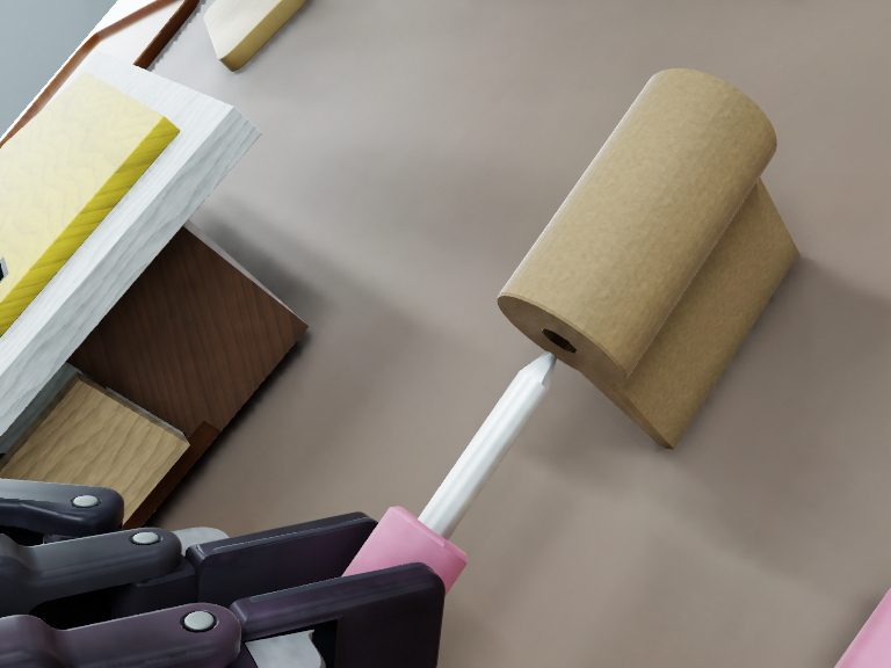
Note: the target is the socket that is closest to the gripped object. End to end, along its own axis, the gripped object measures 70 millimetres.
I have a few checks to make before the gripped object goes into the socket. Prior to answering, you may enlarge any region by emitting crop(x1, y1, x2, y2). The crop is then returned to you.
crop(440, 310, 610, 480)
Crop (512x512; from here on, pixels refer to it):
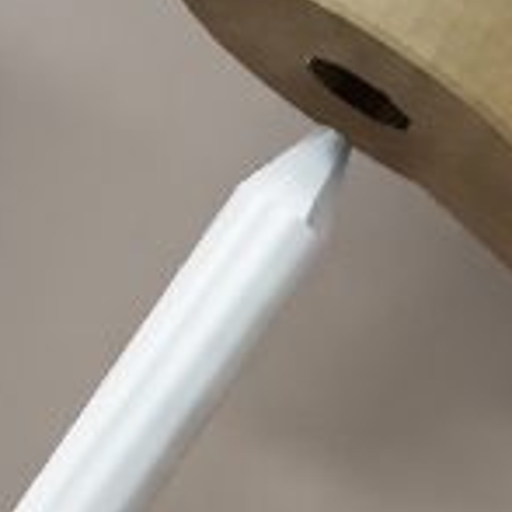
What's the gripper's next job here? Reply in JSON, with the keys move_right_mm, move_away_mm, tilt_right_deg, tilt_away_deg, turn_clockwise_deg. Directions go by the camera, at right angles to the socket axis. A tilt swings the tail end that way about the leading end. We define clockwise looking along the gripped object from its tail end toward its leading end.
{"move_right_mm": -0.5, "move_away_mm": -2.8, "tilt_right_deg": 0, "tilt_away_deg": 1, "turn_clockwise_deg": 0}
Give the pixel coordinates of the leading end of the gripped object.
(338, 134)
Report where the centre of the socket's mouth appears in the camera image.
(358, 93)
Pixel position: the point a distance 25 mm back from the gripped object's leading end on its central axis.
(129, 441)
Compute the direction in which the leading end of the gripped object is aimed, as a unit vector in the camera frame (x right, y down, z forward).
[0.57, -0.80, 0.17]
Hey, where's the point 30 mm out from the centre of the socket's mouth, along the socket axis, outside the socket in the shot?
(103, 468)
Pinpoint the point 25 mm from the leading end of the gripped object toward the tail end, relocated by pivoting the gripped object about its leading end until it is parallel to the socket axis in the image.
(130, 441)
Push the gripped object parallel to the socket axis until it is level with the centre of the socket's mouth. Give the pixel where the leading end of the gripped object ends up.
(358, 105)
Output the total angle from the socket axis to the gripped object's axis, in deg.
0.7°
